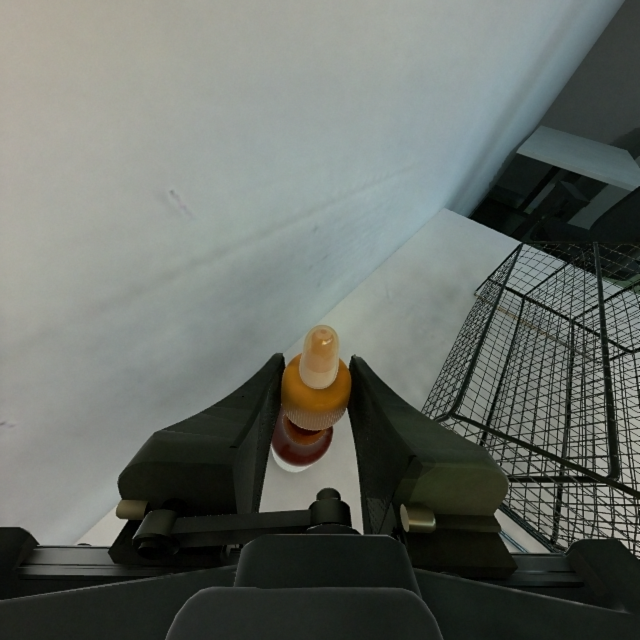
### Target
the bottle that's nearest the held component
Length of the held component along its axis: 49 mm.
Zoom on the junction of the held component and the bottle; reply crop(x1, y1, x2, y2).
crop(230, 300, 410, 480)
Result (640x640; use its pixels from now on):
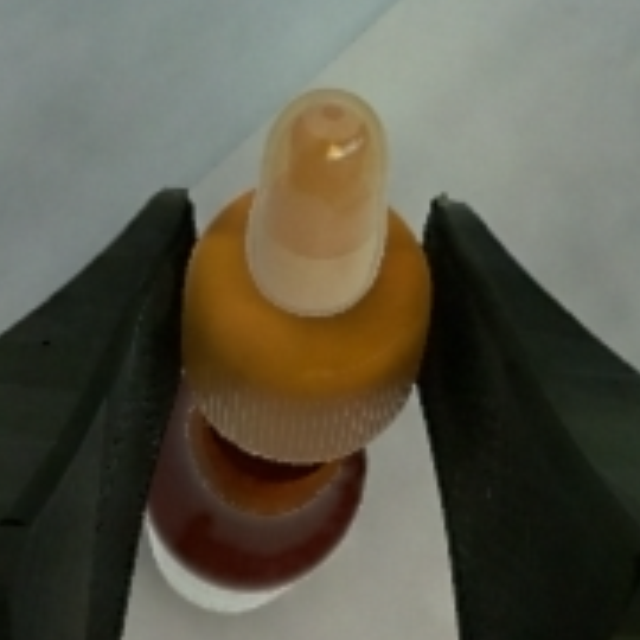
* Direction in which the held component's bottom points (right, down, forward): [-0.07, 0.71, 0.70]

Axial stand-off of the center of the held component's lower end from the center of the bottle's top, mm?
Hard to tell from nearly end-on: about 27 to 43 mm. A look from the side would help.
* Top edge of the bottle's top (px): [281, 330]

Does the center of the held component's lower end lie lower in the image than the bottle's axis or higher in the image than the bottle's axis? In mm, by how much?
Higher, 0.1 mm

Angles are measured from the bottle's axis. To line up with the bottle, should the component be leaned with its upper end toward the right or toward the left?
Its upper end should be leaned toward the right.
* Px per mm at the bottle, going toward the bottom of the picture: 6.2
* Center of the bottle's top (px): [279, 402]
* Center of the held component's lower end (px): [301, 340]
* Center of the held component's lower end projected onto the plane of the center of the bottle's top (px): [279, 402]

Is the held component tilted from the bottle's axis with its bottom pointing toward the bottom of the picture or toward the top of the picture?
Down

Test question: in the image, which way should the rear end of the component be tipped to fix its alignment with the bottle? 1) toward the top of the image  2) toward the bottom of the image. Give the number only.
2
